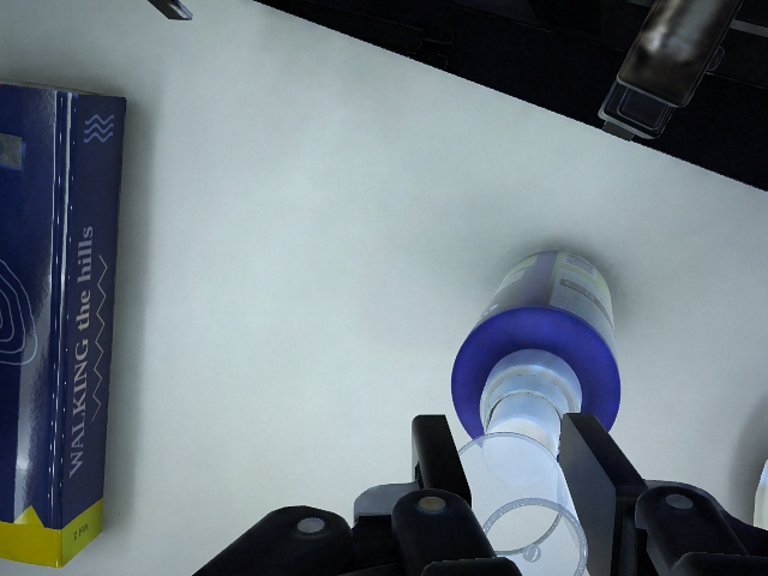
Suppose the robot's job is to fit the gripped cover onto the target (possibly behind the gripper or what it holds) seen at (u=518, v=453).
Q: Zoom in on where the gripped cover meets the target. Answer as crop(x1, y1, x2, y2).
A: crop(330, 256, 650, 576)
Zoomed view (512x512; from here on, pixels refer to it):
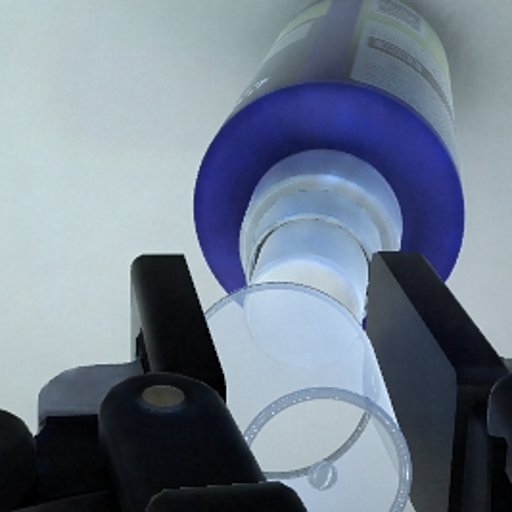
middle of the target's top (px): (301, 316)
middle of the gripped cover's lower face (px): (276, 379)
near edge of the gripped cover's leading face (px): (296, 282)
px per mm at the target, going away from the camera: 6.3
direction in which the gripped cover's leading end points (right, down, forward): [-0.01, -0.07, 1.00]
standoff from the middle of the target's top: 28 mm
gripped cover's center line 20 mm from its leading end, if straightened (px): (258, 452)
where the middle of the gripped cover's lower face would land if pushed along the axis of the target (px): (296, 301)
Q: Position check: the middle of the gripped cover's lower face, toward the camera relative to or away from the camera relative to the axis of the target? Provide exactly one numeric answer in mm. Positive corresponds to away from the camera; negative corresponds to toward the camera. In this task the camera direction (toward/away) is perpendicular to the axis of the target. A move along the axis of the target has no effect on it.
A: -2
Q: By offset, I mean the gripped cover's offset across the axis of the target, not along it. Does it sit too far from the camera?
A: No.
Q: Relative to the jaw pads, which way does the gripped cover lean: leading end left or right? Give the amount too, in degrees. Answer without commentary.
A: right, 2°
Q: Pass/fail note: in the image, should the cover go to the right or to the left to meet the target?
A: To the right
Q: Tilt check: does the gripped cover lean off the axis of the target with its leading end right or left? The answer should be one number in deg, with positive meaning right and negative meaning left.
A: -13
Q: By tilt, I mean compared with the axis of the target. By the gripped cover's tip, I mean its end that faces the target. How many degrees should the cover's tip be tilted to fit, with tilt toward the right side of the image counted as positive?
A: 13°
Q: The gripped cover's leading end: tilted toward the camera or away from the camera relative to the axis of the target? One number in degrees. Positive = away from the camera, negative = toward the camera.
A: 9
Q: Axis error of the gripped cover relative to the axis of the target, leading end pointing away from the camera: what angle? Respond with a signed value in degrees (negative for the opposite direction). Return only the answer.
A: 9
